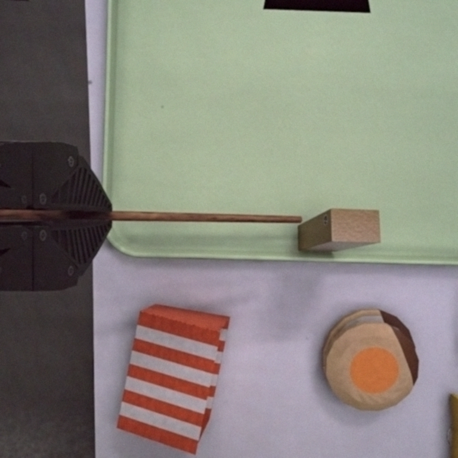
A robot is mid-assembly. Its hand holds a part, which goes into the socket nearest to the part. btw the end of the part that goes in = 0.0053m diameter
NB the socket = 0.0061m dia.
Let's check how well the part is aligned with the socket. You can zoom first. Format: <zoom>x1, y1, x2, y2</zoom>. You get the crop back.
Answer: <zoom>250, 160, 350, 260</zoom>
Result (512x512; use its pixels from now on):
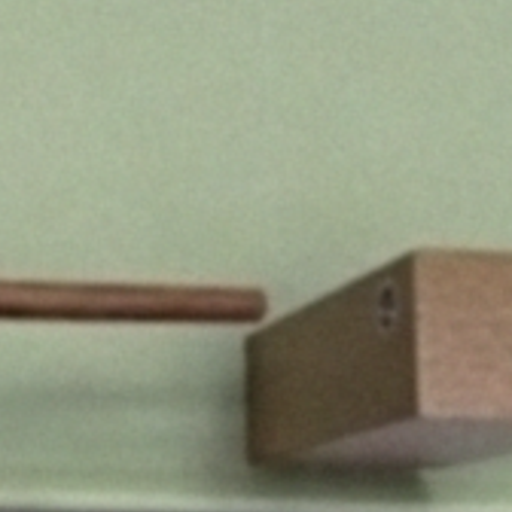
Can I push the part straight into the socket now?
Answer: Not yet. Tilt the part's tail end 11 degrees away from the camera, pivoting on its leading end. Shift the part 8.2 mm toward the camera. Then slide it straight in.
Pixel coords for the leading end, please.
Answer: (261, 305)
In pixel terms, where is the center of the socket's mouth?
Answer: (386, 307)
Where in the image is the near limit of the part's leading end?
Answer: (270, 306)
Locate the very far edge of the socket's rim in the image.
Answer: (377, 307)
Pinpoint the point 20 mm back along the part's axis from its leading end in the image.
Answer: (129, 303)
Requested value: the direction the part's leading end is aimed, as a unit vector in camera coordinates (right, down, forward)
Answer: [0.95, 0.01, 0.30]
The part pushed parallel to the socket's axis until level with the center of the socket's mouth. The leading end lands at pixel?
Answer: (363, 309)
